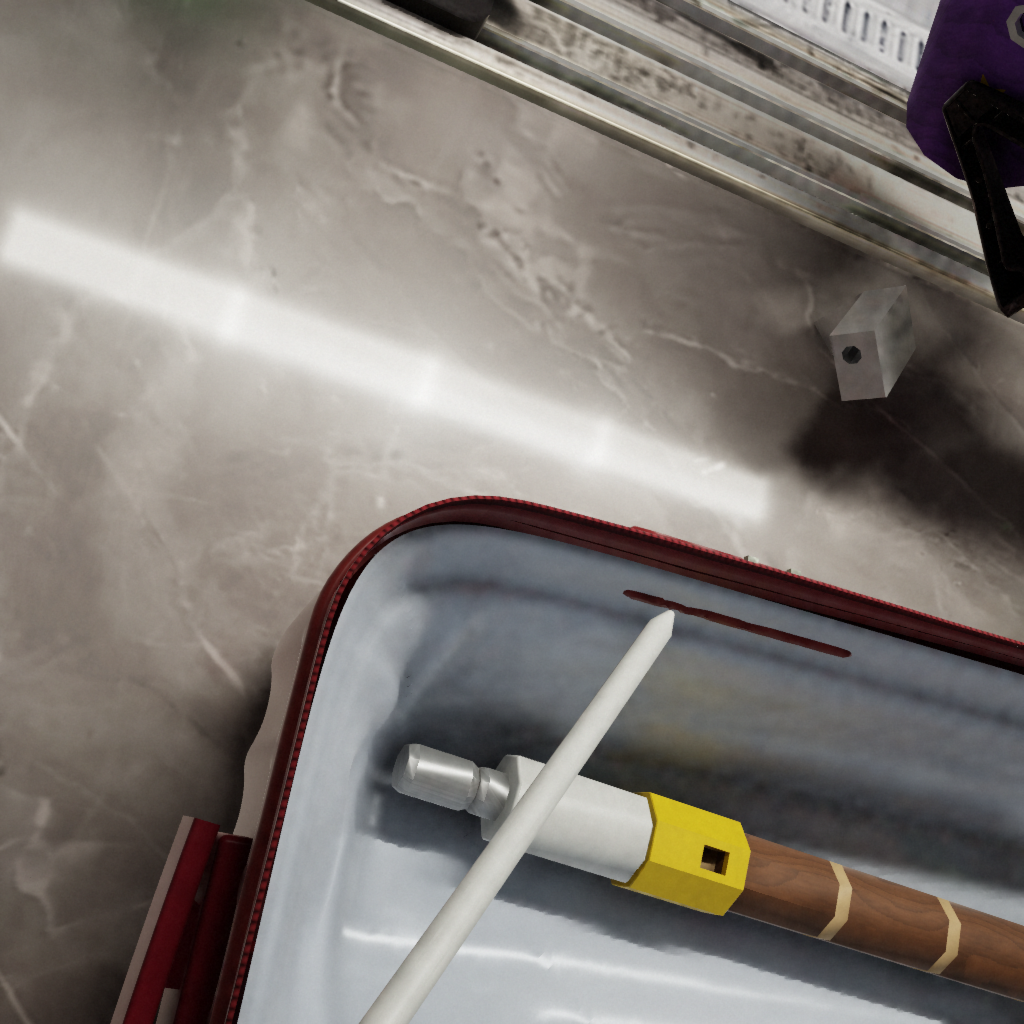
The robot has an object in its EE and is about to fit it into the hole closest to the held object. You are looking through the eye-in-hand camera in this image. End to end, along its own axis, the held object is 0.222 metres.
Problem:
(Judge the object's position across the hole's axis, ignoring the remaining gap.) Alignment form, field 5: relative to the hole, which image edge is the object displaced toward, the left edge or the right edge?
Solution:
Right edge
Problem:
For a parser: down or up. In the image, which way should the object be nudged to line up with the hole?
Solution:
down
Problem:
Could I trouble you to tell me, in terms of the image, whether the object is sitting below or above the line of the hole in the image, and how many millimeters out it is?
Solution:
Above, 5.7 mm
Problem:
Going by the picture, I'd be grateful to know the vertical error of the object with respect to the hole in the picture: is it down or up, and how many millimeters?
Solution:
Up, 5.7 mm
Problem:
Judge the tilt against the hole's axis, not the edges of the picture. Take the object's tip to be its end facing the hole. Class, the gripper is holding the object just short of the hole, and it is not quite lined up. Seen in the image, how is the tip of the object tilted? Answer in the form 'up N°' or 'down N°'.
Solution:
down 2°
